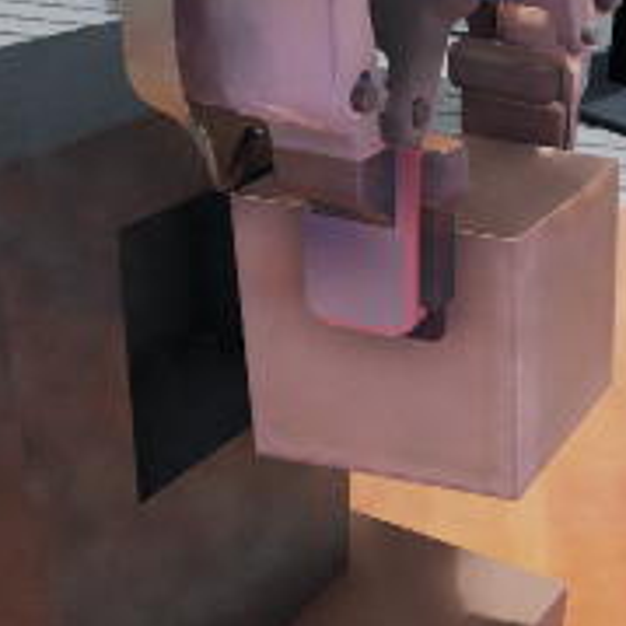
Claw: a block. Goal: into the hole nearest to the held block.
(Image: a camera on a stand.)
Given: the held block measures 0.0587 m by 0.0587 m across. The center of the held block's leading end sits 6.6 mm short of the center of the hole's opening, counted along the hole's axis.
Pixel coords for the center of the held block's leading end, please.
(322, 279)
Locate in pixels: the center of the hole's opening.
(237, 312)
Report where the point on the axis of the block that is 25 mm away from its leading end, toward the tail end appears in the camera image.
(427, 296)
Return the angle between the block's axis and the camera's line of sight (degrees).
61
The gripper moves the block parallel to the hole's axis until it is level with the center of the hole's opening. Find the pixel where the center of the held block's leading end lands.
(296, 271)
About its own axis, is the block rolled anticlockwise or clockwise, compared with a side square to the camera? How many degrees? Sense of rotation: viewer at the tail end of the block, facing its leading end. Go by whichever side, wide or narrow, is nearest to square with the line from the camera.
26° anticlockwise
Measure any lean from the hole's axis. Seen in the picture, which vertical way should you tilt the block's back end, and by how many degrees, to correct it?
Down, 7°
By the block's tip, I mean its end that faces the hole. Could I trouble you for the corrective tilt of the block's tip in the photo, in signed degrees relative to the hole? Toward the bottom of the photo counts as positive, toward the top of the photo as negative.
-7°
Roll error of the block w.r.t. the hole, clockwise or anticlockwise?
Clockwise
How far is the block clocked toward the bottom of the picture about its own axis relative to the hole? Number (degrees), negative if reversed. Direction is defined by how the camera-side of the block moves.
-2
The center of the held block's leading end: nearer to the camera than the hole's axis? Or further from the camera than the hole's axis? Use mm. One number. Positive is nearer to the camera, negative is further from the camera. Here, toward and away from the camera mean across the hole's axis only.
-15.1
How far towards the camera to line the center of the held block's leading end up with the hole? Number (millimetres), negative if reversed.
15.1
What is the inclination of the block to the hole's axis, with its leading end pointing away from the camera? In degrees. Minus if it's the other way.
-1
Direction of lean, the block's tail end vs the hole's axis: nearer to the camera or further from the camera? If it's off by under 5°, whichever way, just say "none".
none
